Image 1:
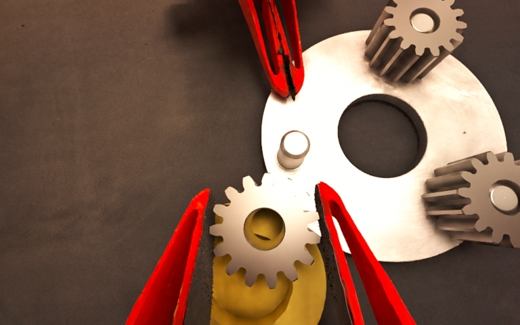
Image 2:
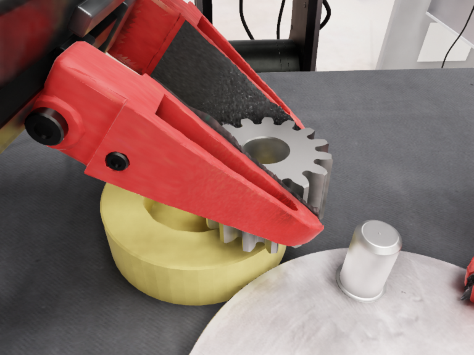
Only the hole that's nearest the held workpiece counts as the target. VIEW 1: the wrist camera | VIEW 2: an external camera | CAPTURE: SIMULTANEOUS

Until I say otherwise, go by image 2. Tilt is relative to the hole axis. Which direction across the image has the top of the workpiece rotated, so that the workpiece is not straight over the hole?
Left
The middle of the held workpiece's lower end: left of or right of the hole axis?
Right
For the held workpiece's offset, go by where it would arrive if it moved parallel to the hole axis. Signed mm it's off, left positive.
-24.2 mm
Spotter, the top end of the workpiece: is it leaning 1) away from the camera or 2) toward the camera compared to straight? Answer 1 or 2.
1
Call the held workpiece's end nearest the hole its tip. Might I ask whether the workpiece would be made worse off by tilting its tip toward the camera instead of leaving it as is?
Yes
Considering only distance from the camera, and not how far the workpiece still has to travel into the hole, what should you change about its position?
Move it farther from the camera
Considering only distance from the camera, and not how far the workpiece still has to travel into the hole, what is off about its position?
It is too close to the camera
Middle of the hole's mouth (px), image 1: (246, 280)
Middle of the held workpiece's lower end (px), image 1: (267, 223)
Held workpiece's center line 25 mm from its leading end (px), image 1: (264, 228)
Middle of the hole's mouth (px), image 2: (198, 190)
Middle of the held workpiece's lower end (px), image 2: (263, 209)
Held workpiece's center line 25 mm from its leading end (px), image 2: (265, 151)
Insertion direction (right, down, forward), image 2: [-0.03, 0.76, 0.66]
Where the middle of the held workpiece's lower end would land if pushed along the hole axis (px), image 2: (262, 215)
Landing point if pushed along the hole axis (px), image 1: (266, 223)
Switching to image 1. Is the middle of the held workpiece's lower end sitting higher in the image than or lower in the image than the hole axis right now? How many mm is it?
Higher, 25.7 mm
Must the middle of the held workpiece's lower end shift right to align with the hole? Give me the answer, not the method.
No
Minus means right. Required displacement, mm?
9.6 mm
